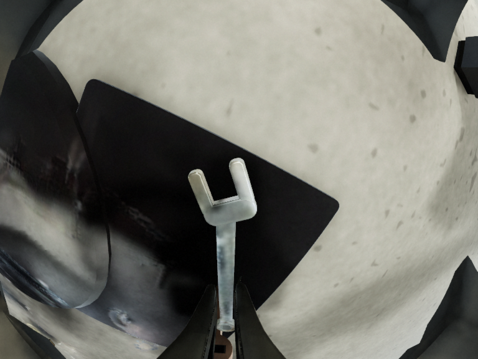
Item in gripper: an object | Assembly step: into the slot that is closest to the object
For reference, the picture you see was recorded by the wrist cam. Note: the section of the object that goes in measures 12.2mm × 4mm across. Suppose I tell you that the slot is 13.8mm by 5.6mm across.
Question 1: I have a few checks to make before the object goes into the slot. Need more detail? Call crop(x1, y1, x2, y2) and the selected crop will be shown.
crop(170, 259, 270, 359)
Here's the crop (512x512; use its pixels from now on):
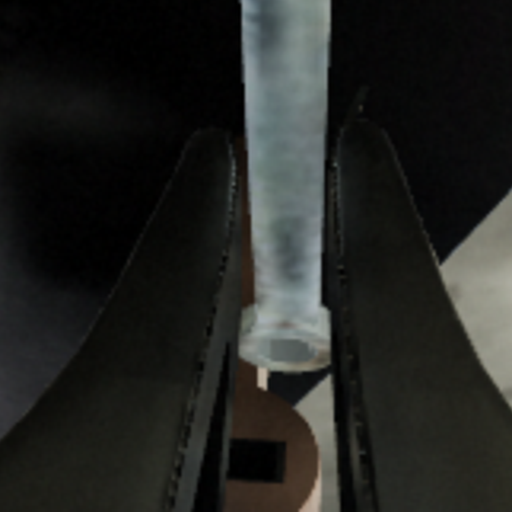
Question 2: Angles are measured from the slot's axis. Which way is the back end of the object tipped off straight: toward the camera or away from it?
The back end is tipped toward the camera.
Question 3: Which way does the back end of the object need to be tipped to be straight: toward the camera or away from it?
The back end needs to be tipped away from the camera.
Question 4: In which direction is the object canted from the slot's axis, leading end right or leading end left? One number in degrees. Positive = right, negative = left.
1
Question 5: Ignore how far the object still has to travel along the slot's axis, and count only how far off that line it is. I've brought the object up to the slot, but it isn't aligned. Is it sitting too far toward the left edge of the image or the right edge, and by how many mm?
The right edge, 9 mm
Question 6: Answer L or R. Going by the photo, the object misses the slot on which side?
R
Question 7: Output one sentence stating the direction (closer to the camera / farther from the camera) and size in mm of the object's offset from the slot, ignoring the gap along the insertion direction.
The object is 9 mm farther from the camera.
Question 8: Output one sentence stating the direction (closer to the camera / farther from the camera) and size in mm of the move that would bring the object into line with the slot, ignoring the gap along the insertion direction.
Move it 9 mm closer to the camera.
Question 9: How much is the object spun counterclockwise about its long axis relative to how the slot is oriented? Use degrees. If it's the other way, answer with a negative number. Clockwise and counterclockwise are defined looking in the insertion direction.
0
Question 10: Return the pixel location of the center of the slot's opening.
(220, 458)
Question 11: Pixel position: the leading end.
(288, 358)
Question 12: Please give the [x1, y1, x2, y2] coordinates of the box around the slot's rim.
[162, 435, 276, 480]
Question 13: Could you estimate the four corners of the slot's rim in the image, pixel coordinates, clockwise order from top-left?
(167, 435), (276, 443), (274, 480), (162, 472)
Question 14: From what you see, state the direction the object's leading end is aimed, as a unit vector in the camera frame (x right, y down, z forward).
[-0.03, 0.91, 0.40]
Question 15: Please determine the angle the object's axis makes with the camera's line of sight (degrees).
26 degrees
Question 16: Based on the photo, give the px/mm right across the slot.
8.0
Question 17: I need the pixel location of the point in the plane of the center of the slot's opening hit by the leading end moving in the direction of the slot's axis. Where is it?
(288, 399)
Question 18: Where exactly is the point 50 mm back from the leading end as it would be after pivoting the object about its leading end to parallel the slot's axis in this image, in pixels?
(288, 88)
